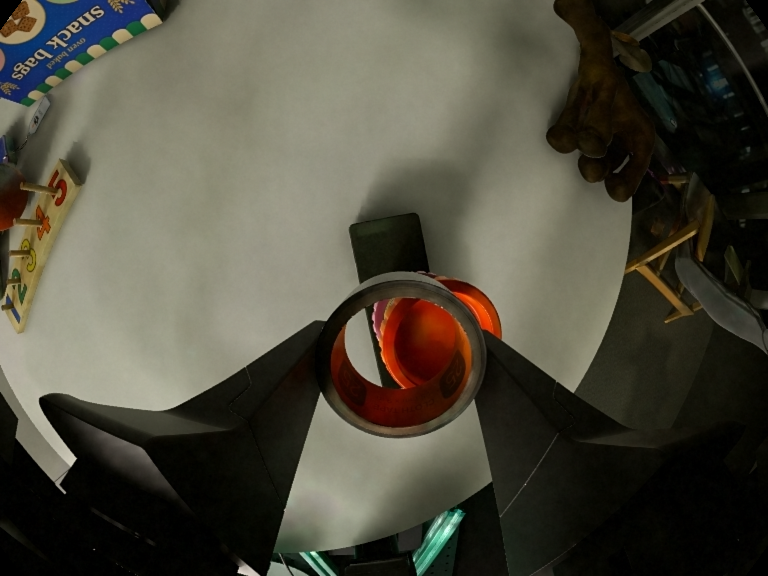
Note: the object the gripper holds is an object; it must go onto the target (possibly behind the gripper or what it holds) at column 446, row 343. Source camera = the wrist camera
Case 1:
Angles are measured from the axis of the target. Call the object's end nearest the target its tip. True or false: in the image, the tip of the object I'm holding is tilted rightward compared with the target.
True

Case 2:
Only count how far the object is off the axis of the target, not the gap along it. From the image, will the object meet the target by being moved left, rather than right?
No

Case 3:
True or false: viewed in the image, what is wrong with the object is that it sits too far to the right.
False

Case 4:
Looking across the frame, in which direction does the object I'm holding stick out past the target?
To the left.

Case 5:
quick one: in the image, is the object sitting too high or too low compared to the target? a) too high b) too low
a

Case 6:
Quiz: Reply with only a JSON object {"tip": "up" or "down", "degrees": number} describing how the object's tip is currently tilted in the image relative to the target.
{"tip": "up", "degrees": 2}
